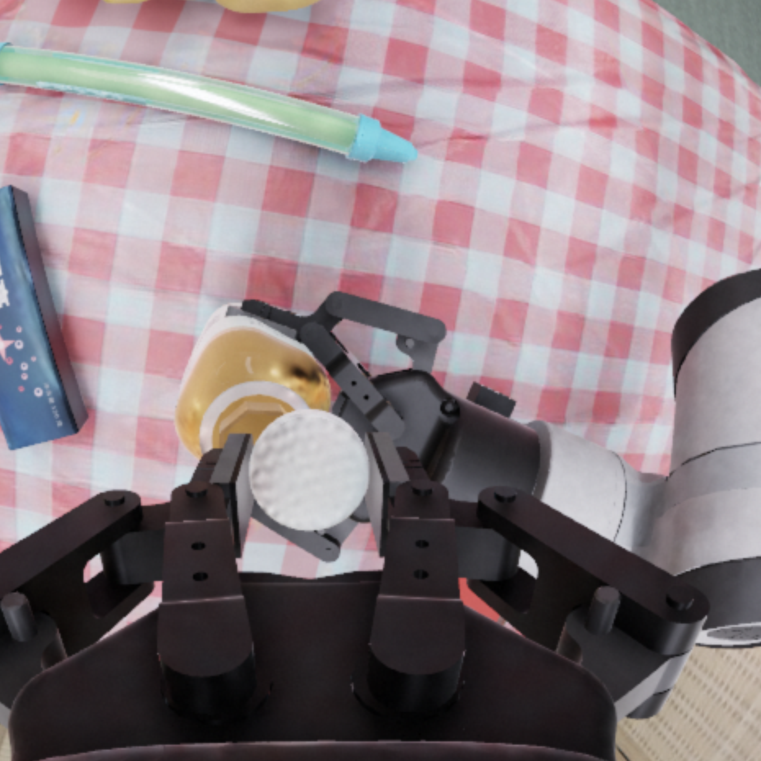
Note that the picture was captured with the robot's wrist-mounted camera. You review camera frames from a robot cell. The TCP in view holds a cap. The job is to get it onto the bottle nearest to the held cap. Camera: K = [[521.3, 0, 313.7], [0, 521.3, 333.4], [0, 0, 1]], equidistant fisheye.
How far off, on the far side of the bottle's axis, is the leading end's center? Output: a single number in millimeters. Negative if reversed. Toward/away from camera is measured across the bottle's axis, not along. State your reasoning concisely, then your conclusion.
Leading end at (309, 465), bottle at (261, 450)
Gap along the axis ≈ 14.4 mm
Pushed straight on, it lands at (302, 449)
Its miss has a component of 10.3 px away from the camera
Scale that way ≈ 2.74 px/mm
Offset = 10.3 / 2.74 = 3.8 mm
So: +3.8

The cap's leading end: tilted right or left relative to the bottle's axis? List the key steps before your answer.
Leading end at (309, 465)
10 mm back along its center line: (309, 471)
If it were straight, that would be at (314, 478)
The difference has a component of 3.1 px left
At about 3.41 px/mm, that's 3.1 / 3.41 = 0.9 mm
Its tail end leans asin(0.9 / 10) = 5° that way, so its leading end points right
So: Right

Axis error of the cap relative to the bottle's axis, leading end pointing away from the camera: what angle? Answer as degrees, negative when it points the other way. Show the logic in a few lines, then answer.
If it were straight, the cap would be seen about 25° from end-on
It's seen about 10° from end-on
Its tail end leans 25 - 10 = 15° towards the camera, so its leading end points away from the camera
So: +15
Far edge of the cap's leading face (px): (323, 518)
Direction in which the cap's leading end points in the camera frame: [-0.01, 0.07, 1.00]
